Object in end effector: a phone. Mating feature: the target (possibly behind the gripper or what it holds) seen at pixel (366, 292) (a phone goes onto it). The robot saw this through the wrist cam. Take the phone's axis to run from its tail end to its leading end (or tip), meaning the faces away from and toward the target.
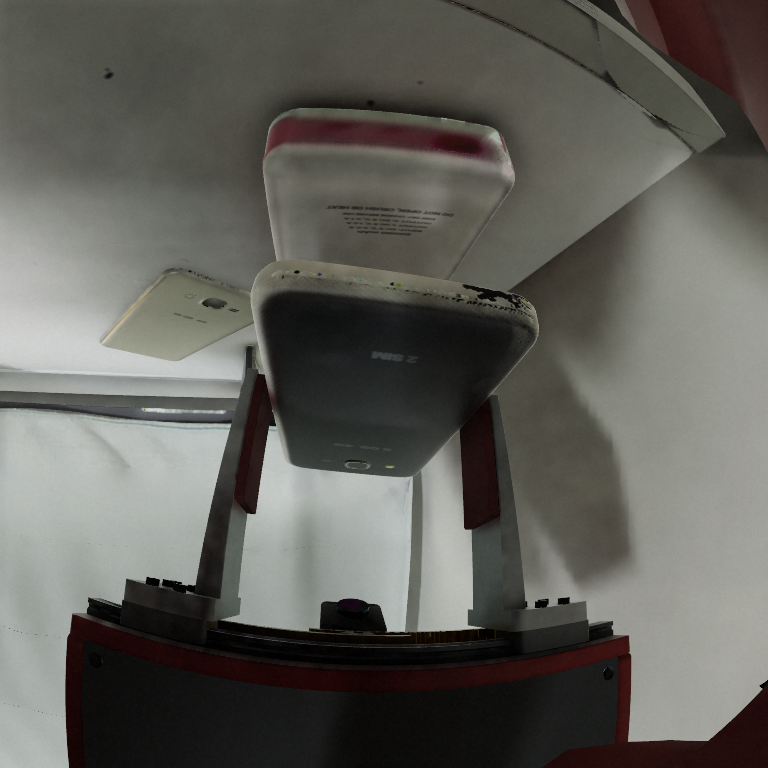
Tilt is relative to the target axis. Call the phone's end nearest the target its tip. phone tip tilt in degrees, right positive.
6
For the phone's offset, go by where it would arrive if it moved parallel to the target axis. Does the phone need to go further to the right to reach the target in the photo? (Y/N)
Y
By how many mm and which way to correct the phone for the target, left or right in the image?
1.1 mm right
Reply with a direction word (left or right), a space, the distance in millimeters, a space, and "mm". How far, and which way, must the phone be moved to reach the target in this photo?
right 1.1 mm
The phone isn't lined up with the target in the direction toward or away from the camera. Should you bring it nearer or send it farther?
Farther
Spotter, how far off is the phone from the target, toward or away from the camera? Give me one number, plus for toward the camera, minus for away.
+3.2 mm
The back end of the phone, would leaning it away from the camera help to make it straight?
Yes
